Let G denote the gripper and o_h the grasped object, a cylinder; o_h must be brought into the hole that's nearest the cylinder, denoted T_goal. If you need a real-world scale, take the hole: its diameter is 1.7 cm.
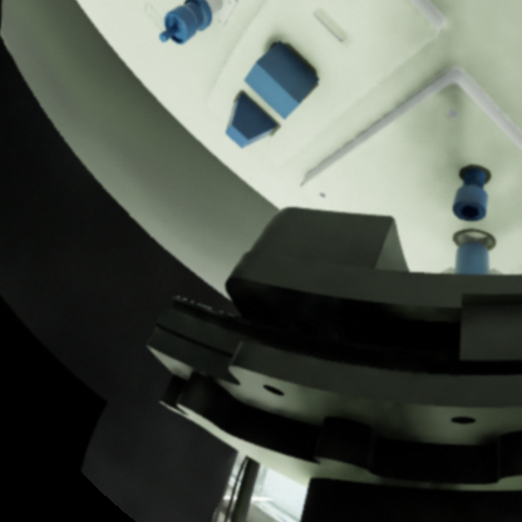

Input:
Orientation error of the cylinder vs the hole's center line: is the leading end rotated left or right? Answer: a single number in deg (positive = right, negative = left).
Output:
-3.9
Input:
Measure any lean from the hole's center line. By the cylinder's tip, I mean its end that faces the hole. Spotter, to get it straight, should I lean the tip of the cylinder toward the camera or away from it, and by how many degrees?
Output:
Toward the camera, 26.8°
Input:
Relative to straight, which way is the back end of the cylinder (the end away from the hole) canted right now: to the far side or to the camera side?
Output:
Camera side
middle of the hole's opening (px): (474, 241)
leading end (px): (472, 254)
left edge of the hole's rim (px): (457, 238)
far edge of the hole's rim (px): (473, 249)
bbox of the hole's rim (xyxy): [457, 231, 491, 250]
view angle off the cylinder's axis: 33.0°
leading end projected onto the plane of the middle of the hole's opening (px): (474, 241)
